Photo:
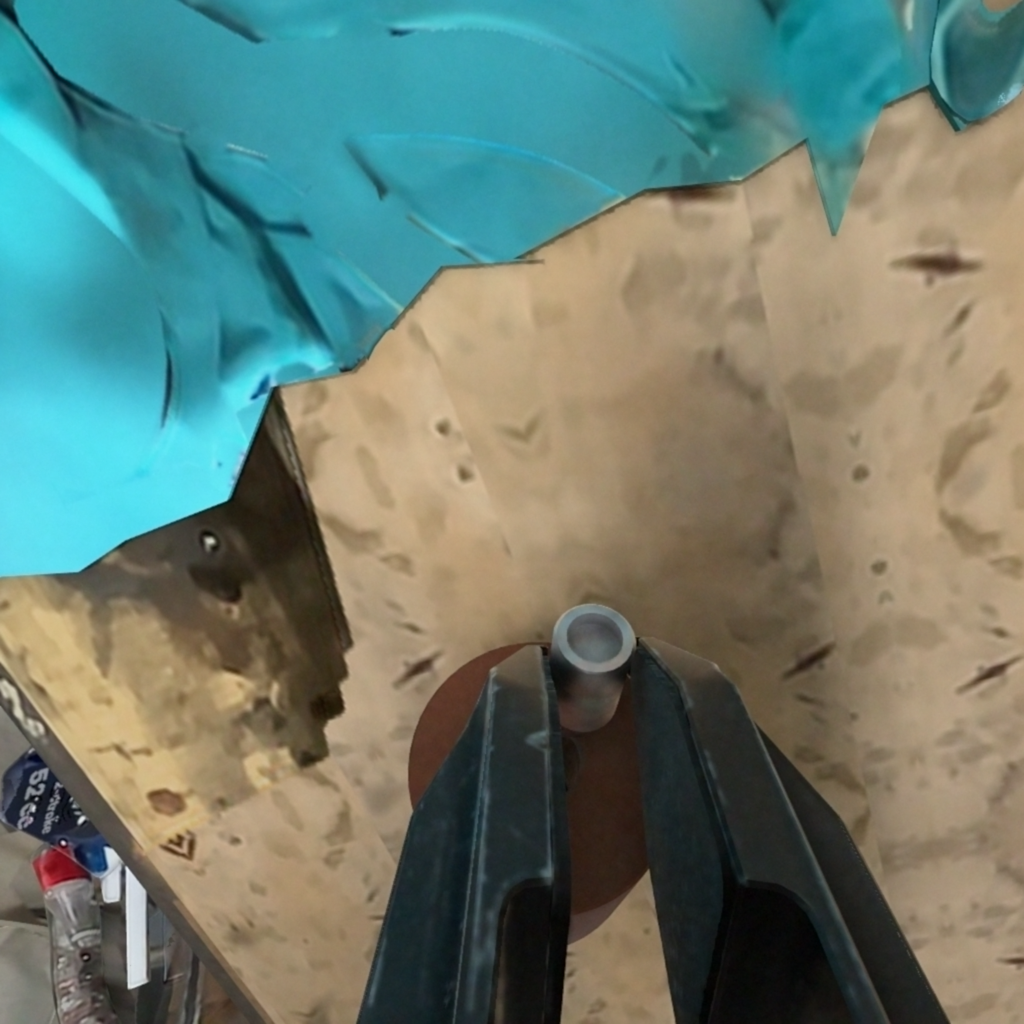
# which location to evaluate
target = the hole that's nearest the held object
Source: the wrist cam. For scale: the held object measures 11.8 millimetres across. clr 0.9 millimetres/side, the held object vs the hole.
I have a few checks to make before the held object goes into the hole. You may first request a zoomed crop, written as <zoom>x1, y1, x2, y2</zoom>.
<zoom>460, 630, 710, 880</zoom>
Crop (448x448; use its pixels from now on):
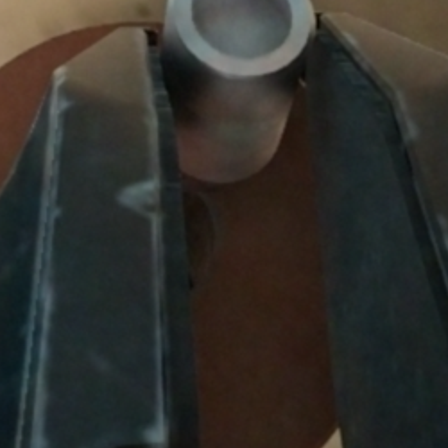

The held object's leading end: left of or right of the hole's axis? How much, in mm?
4.0 mm right

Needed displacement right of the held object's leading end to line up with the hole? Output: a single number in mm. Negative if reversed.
-4.0

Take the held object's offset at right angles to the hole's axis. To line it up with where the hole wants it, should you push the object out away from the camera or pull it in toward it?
Pull in

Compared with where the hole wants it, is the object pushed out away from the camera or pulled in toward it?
Pushed out

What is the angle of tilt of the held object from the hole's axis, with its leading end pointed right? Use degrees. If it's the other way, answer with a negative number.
0

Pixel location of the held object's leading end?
(199, 189)

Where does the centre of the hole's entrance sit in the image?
(149, 233)

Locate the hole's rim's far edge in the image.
(163, 171)

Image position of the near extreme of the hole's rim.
(133, 300)

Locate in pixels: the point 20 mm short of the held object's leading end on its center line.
(220, 99)

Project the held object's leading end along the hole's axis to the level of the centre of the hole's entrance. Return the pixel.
(194, 208)

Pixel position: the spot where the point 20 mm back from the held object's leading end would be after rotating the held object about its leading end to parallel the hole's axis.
(222, 102)
